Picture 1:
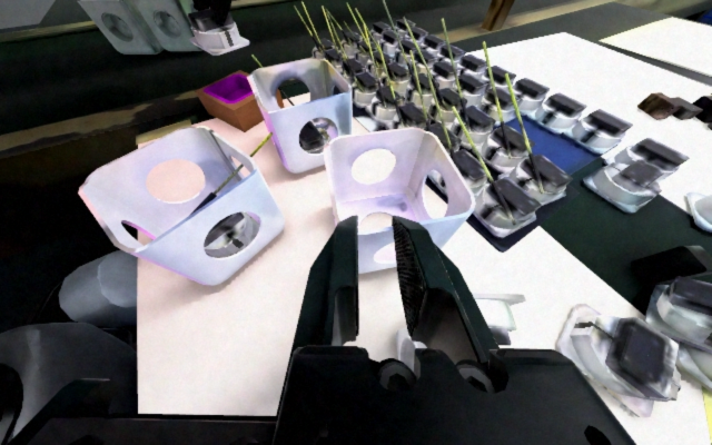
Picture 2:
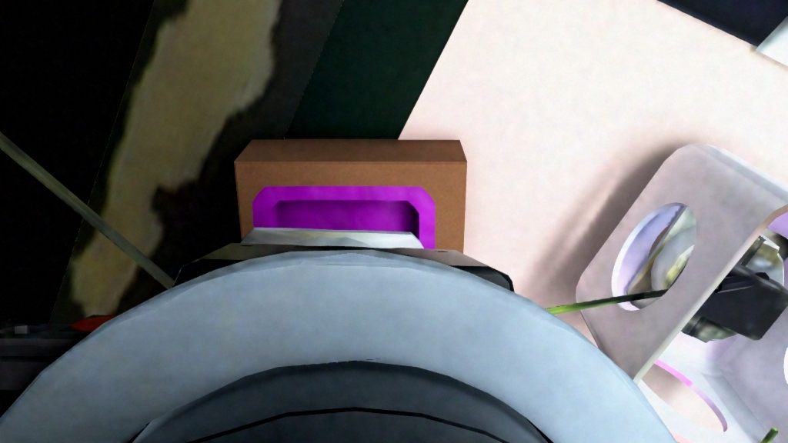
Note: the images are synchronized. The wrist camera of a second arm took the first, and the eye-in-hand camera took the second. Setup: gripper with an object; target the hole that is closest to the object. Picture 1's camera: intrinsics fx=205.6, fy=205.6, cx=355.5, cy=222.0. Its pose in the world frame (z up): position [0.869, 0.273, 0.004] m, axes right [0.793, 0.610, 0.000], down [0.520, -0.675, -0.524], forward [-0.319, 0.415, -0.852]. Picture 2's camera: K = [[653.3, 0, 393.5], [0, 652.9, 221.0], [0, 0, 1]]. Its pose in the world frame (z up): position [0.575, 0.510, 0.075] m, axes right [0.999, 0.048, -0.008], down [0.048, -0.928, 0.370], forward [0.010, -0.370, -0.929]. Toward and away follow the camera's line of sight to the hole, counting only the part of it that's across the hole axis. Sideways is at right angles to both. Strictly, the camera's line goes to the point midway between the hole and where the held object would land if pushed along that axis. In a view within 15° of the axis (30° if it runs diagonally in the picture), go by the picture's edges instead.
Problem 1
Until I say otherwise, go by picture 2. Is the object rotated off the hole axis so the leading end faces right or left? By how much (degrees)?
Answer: Left, 4°
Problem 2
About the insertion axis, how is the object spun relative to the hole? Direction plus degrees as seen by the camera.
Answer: CW 4°
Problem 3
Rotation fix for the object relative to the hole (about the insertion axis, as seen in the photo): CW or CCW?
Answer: CCW
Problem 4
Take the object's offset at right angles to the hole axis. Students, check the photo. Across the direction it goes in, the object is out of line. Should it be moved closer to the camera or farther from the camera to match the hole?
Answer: Farther
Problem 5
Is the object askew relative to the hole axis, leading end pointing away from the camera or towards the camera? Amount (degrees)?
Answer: Away, 2°
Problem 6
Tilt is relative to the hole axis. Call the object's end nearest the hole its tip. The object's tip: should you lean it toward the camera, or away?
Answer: toward
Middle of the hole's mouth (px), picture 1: (234, 87)
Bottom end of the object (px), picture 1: (221, 43)
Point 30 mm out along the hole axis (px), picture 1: (222, 60)
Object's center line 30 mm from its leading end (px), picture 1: (206, 7)
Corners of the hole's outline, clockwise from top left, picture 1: (206, 89), (236, 75), (262, 85), (232, 102)
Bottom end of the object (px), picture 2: (331, 304)
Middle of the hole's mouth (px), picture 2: (345, 264)
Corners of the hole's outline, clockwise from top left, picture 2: (266, 200), (420, 200), (418, 324), (276, 324)
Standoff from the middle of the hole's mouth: 44.0 mm
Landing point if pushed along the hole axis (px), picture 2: (343, 243)
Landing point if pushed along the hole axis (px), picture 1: (239, 85)
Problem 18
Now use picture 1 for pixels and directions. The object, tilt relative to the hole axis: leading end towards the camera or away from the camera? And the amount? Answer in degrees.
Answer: Away, 3°
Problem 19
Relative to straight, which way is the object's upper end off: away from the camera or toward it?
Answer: Its upper end is off toward the camera.
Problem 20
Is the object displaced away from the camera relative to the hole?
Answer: Yes
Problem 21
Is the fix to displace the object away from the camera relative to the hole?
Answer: No
